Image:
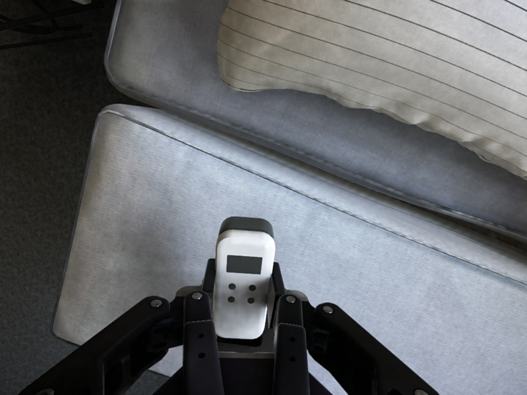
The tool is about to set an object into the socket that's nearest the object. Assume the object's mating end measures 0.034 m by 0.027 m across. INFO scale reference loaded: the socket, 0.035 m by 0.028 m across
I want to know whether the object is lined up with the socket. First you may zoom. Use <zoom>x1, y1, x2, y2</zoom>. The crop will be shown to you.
<zoom>170, 200, 360, 390</zoom>
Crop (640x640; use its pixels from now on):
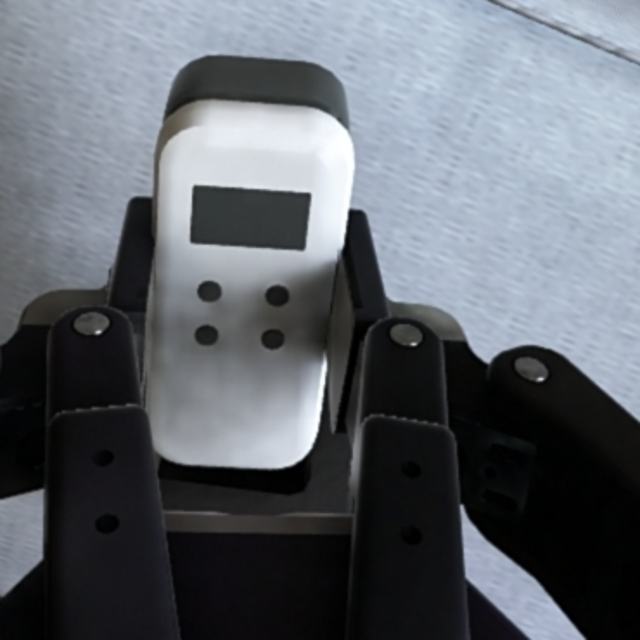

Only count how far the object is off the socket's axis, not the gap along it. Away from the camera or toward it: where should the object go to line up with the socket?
Away from it

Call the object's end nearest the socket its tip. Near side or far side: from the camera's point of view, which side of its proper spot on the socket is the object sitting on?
Near side

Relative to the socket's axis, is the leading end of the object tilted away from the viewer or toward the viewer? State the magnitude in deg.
Toward, 5 deg

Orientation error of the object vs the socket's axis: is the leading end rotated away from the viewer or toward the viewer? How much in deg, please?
Toward, 5 deg

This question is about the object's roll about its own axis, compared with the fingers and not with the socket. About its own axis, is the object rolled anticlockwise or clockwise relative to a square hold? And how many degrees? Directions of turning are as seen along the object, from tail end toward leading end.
Clockwise, 3 deg

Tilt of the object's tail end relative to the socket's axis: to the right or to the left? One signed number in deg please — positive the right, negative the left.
0

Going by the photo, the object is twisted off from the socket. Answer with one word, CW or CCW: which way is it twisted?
CCW

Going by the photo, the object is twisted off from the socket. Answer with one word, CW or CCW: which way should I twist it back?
CW

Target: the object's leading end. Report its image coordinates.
[232, 418]

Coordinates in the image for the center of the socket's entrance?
[233, 425]

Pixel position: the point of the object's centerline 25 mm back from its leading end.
[240, 326]

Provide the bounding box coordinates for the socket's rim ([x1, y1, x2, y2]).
[138, 362, 318, 498]

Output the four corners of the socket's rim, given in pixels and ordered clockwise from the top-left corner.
[167, 362], [318, 381], [309, 498], [138, 475]

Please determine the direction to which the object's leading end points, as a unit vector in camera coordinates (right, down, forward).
[-0.10, 0.92, 0.39]

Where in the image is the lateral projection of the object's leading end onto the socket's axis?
[235, 406]

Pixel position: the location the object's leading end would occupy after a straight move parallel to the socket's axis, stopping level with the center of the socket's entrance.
[230, 438]
